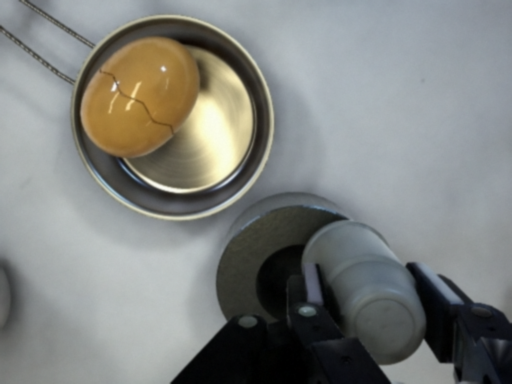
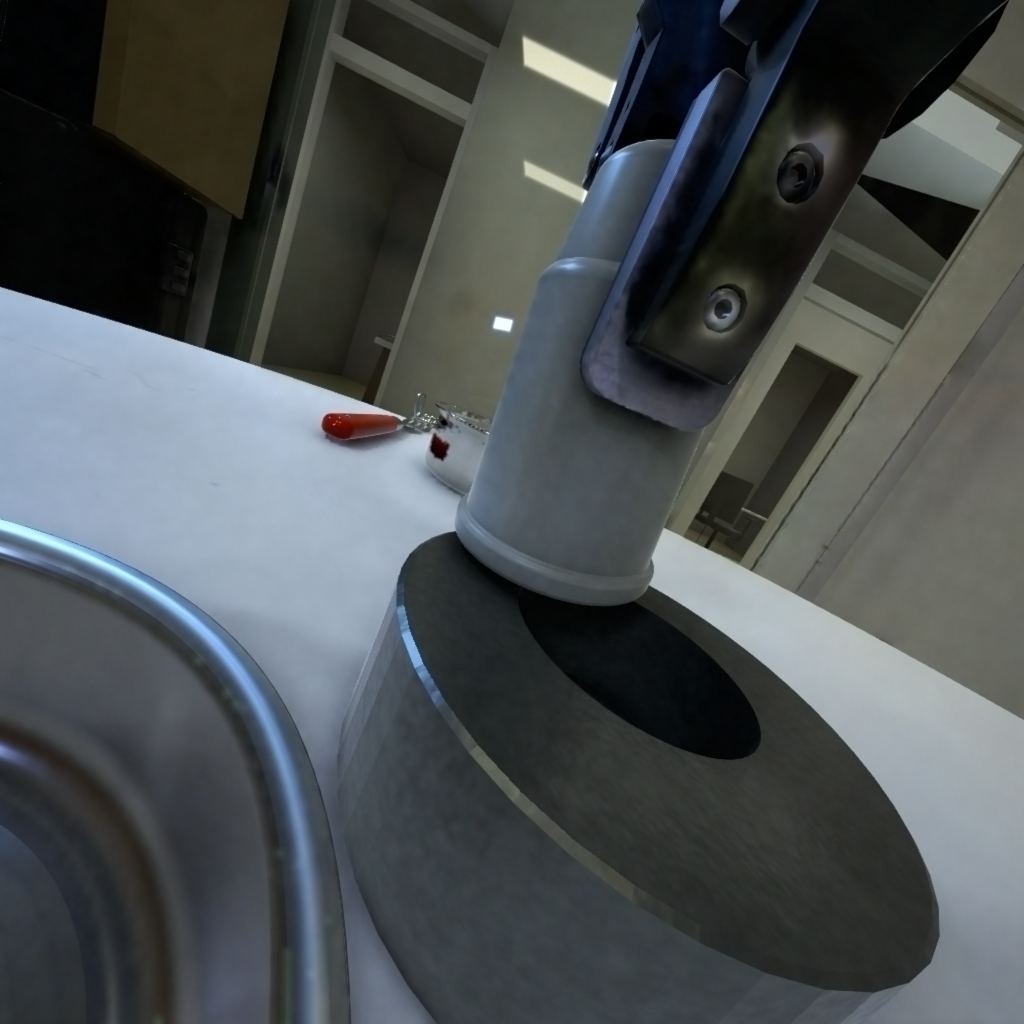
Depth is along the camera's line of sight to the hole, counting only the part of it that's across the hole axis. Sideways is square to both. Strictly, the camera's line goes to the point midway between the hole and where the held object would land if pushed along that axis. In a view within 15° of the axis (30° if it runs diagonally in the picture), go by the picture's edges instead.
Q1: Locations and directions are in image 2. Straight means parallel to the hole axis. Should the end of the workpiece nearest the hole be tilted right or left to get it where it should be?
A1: left
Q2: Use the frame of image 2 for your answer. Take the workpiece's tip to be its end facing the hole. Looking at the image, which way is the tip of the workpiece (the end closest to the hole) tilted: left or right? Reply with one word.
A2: right
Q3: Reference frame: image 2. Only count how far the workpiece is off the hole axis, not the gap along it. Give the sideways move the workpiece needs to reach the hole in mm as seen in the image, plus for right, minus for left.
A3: +23.8 mm
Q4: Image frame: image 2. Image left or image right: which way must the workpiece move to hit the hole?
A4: Image right
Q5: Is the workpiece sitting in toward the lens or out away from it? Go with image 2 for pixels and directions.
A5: out
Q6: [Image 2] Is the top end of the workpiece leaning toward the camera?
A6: Yes
